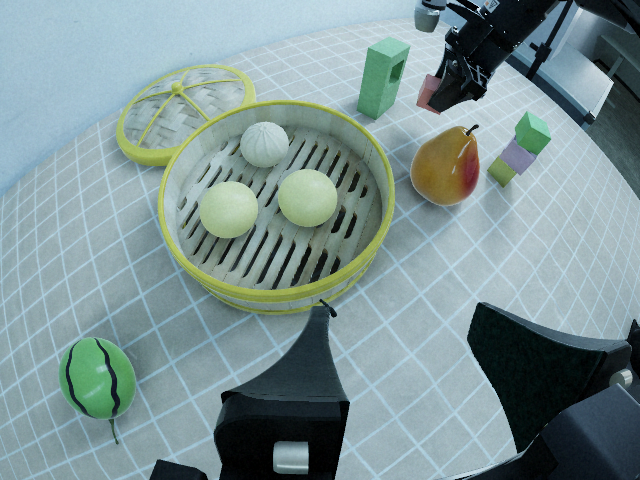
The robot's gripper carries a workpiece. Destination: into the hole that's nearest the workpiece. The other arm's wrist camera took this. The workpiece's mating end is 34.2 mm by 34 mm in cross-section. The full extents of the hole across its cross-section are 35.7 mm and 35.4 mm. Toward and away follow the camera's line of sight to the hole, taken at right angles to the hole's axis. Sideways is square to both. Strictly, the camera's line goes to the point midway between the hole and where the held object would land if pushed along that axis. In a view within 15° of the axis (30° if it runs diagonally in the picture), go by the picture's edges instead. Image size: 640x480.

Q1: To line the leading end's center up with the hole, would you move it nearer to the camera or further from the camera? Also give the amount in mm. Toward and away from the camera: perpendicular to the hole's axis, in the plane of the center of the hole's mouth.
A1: Can't tell exactly from this view: somewhere between 17.0 mm nearer and 1.0 mm further. A closer look or another angle would help.
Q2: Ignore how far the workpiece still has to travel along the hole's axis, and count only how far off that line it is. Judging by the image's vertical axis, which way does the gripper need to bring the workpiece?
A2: Up
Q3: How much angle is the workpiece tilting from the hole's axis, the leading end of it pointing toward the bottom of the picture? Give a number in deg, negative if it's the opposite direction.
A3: 6.4
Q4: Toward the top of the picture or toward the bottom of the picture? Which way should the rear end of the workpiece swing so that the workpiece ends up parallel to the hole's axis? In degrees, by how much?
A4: 6.4 deg down
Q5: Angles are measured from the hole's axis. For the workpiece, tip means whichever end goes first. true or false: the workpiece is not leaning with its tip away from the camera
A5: true
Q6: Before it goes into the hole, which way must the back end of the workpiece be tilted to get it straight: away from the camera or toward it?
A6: The back end must be tilted 18.3° toward the camera.
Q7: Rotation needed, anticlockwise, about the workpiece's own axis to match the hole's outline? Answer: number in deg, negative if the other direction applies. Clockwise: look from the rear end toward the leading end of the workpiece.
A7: -4.3
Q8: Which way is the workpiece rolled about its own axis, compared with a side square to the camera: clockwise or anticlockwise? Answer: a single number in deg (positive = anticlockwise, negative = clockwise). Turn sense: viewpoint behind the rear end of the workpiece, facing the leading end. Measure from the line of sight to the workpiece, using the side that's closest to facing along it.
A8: 35.6
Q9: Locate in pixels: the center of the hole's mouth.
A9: [395, 73]
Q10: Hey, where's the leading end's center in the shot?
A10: [421, 89]
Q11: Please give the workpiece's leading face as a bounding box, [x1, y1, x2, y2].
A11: [415, 73, 427, 105]
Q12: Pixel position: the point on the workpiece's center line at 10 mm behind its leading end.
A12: [428, 92]
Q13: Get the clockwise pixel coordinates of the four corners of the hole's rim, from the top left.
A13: [392, 67], [404, 58], [398, 79], [386, 89]
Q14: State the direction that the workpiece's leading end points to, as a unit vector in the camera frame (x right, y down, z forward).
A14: [-0.94, -0.34, 0.04]
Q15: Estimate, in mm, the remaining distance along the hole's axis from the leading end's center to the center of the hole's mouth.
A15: 37.7 mm
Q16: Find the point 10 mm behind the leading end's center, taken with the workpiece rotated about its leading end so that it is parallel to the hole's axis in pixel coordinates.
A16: [428, 92]
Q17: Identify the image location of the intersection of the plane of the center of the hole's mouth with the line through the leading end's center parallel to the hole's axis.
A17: [396, 76]
